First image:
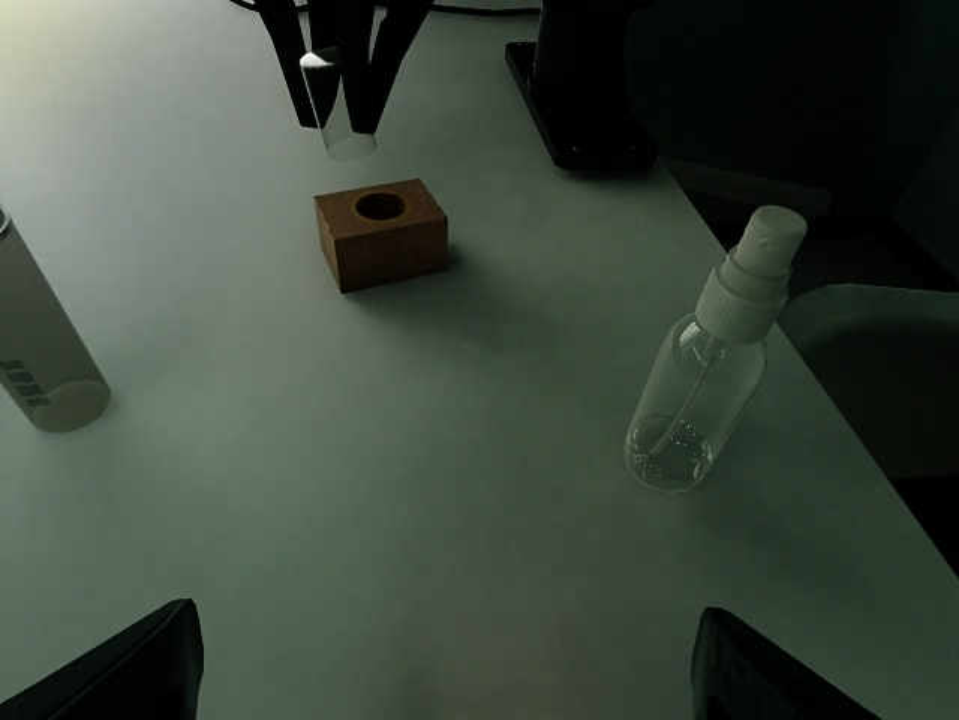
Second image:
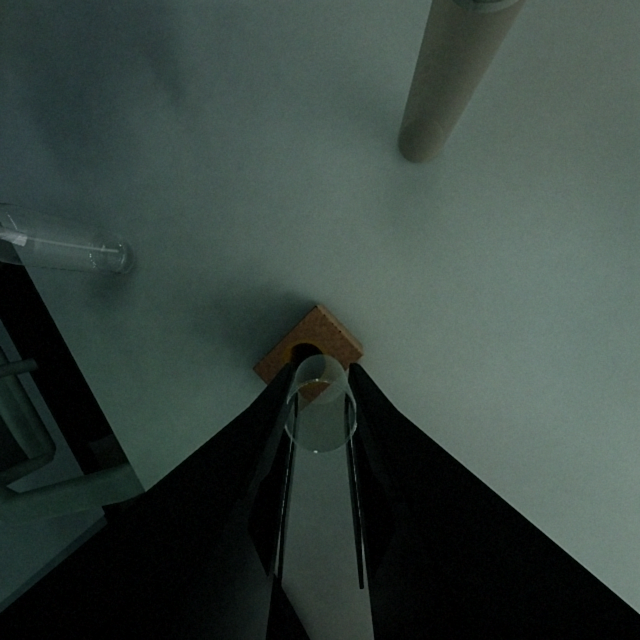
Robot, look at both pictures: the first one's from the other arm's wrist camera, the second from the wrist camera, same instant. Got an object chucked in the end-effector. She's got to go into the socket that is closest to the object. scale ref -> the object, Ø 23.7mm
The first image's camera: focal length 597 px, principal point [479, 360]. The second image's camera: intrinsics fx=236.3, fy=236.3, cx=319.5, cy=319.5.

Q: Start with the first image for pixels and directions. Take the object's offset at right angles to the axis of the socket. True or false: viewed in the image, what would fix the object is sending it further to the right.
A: True
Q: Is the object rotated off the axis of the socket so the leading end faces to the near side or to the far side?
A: Near side
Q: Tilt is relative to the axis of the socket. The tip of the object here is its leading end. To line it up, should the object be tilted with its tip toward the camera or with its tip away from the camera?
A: Tilt it 2° with its tip away from the camera.
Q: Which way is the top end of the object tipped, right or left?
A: It's tipped left.
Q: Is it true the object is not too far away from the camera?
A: No
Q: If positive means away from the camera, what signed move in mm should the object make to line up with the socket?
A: -6.4 mm
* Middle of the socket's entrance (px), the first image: [380, 206]
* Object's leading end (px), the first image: [351, 148]
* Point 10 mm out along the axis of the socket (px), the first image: [379, 187]
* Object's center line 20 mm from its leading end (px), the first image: [340, 105]
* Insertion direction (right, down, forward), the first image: [-0.06, 0.69, 0.72]
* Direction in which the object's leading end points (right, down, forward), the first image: [0.10, 0.69, 0.72]
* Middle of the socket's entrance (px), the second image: [305, 363]
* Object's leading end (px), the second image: [320, 379]
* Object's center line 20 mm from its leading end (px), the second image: [320, 393]
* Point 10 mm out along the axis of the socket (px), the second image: [301, 368]
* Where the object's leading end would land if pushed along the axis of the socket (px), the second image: [327, 364]
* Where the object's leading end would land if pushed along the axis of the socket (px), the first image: [356, 199]
